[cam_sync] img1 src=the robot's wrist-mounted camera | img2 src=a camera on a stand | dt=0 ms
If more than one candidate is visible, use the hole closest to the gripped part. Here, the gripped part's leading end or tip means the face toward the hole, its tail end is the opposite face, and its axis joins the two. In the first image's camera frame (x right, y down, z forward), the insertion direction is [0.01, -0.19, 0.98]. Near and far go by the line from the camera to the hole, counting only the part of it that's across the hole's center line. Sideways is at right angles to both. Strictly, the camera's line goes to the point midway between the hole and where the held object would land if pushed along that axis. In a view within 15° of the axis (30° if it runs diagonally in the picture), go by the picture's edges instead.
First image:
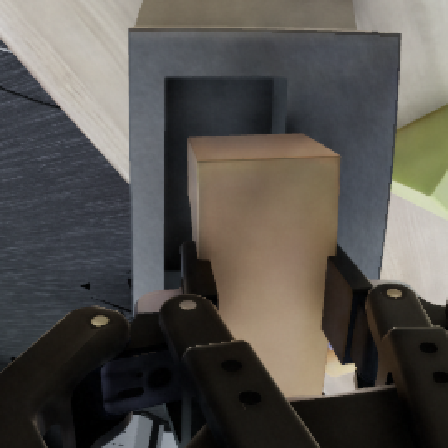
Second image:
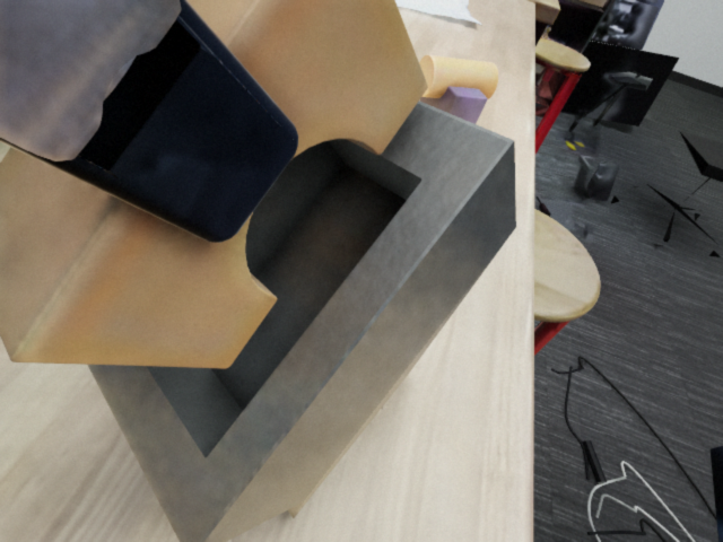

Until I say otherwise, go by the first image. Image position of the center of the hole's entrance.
[223, 194]
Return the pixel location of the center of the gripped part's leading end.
[244, 246]
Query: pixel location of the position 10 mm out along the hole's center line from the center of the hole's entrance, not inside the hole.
[227, 204]
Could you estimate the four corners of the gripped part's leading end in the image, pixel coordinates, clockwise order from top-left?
[186, 136], [302, 132], [293, 340], [188, 347]
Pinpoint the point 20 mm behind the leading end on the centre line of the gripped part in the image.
[255, 269]
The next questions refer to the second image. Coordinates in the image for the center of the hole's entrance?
[262, 270]
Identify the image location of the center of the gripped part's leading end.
[277, 194]
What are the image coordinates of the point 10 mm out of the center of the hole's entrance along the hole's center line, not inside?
[234, 257]
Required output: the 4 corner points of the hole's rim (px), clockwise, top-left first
[308, 116], [423, 178], [205, 460], [132, 345]
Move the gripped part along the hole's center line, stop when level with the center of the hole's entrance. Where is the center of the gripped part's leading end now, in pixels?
[287, 203]
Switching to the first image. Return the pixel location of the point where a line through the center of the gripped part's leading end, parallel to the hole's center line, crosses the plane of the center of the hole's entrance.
[242, 241]
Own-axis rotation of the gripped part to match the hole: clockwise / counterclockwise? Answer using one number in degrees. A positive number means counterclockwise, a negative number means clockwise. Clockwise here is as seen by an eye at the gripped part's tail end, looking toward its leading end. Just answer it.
-1
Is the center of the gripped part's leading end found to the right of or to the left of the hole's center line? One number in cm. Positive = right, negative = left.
0.1
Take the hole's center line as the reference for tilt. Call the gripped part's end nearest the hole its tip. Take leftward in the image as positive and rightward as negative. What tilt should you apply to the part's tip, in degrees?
-2°
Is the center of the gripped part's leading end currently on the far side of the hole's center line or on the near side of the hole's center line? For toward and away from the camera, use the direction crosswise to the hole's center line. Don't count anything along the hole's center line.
far side
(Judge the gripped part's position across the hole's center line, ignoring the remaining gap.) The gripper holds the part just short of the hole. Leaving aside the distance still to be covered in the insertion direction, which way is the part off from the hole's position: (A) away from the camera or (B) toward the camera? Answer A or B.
A
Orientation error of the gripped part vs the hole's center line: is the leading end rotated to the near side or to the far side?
far side
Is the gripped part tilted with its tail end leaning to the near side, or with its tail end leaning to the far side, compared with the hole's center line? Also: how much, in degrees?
2 degrees to the near side
